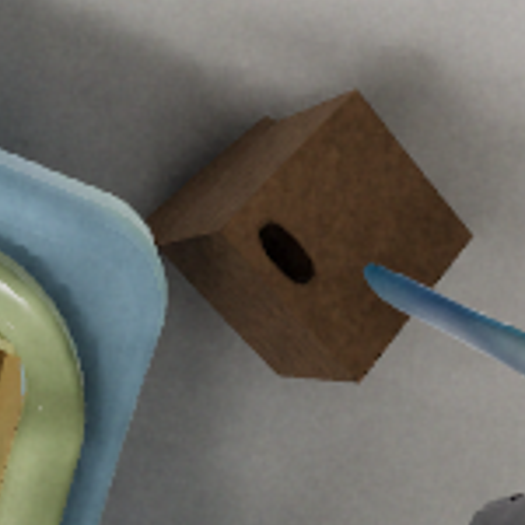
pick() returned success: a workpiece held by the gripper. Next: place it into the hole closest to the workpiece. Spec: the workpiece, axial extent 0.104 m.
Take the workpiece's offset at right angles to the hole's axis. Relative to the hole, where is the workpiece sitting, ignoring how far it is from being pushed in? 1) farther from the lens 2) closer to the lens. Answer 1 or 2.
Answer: 1
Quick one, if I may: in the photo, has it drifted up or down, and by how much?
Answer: Down, 7 mm
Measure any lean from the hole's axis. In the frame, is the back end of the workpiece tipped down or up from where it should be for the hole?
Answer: down
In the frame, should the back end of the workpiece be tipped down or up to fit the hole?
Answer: up
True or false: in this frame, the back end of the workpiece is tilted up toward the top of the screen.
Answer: False
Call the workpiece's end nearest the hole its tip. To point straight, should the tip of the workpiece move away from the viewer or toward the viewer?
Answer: toward
